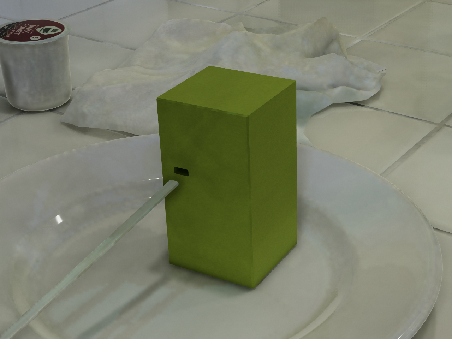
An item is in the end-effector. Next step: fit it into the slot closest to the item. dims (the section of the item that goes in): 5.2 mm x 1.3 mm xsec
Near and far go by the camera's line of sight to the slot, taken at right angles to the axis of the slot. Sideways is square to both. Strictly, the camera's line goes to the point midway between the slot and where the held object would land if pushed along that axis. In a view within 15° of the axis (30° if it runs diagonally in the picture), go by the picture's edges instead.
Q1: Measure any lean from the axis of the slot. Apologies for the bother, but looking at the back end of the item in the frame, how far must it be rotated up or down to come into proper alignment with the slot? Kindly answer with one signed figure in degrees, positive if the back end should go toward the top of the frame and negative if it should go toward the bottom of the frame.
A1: +5°

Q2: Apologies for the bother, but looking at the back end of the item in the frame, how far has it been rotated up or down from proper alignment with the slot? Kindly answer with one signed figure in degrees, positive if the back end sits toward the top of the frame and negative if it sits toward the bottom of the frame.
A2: -5°

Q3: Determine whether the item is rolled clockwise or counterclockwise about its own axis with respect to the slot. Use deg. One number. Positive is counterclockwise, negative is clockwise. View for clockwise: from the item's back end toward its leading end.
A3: +6

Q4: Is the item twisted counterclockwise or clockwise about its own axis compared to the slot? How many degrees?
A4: counterclockwise, 6°

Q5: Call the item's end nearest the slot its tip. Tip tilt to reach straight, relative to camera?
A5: 16° away from the camera.

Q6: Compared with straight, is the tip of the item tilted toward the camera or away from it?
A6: The tip is tilted 16° toward the camera.

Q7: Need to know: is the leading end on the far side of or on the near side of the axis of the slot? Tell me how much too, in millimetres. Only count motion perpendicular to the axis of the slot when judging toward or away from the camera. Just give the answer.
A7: far side, 2 mm

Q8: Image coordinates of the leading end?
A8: x=174, y=181

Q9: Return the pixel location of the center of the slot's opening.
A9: x=181, y=171

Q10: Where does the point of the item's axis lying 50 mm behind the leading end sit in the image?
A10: x=88, y=260

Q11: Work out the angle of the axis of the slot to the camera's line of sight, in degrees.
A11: 43°

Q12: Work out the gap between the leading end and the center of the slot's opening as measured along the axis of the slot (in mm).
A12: 4 mm

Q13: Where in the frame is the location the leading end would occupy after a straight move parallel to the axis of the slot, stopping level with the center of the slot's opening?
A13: x=180, y=177

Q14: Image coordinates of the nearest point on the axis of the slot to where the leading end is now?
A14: x=175, y=175

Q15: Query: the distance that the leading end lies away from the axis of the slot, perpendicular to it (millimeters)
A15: 3 mm
